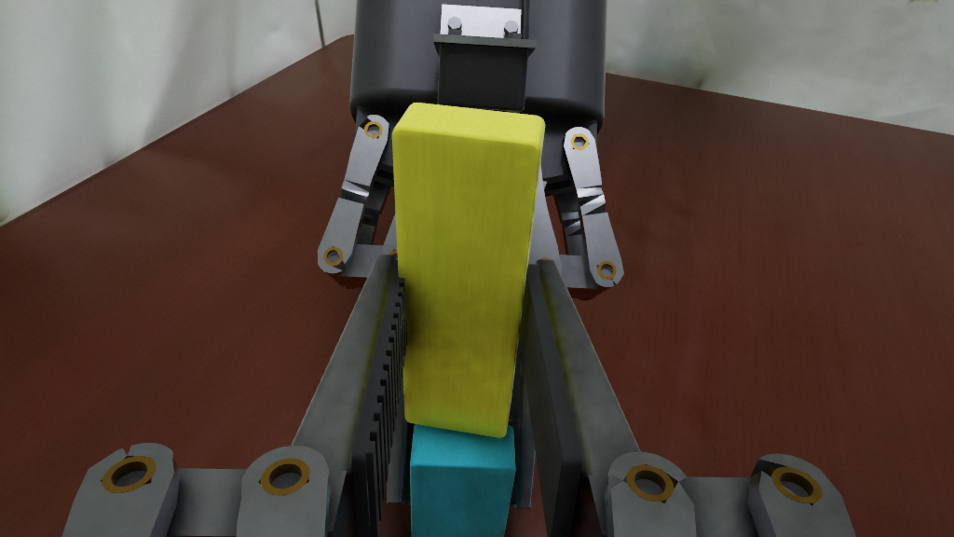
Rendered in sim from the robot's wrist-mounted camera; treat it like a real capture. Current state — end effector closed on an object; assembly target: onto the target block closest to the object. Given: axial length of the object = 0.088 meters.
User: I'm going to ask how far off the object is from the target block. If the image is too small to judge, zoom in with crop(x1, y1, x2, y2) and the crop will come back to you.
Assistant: crop(200, 10, 720, 530)
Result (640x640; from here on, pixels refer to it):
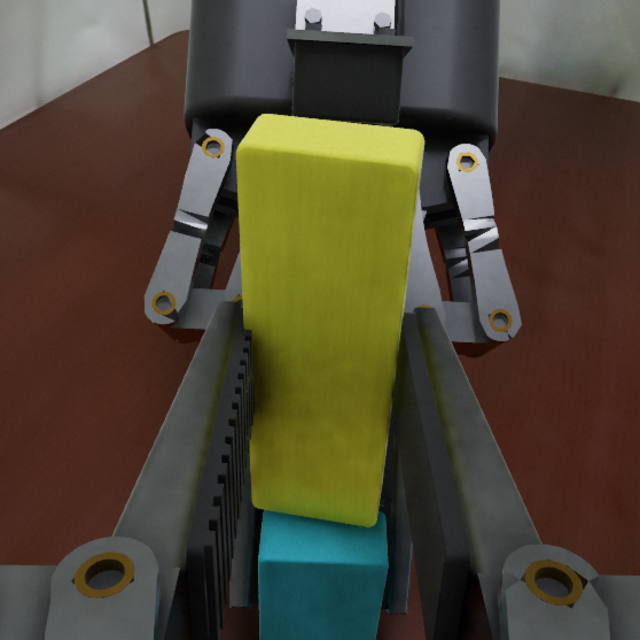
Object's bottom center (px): (318, 496)
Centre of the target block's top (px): (324, 533)
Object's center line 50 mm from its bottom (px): (325, 327)
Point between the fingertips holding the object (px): (326, 355)
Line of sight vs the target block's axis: 34 degrees
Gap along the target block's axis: 0.7 mm
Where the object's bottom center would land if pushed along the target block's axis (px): (318, 498)
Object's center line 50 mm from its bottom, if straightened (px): (328, 332)
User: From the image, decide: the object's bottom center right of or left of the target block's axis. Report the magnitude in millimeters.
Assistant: Left, 1.8 mm
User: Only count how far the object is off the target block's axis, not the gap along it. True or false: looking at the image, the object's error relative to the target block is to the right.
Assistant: False
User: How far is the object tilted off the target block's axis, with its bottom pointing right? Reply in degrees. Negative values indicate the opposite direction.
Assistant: 1
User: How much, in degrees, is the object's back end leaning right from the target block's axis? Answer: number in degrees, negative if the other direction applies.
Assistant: -1
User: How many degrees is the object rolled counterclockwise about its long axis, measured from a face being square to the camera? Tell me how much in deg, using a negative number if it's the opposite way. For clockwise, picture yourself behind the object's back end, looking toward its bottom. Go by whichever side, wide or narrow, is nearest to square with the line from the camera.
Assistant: -9
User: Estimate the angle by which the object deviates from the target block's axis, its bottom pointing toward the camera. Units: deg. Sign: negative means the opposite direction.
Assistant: 2
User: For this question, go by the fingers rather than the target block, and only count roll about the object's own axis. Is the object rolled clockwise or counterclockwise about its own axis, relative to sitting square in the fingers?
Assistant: Clockwise
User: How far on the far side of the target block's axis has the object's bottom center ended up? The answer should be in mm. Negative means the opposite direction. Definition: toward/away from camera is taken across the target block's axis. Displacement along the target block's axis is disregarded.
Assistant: 9.6
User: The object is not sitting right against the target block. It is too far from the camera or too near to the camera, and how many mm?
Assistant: Too far from the camera, by 9.6 mm.
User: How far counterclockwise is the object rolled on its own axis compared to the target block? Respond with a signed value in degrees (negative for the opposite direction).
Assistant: -10
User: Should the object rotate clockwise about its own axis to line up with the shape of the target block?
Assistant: No
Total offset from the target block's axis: 9.7 mm
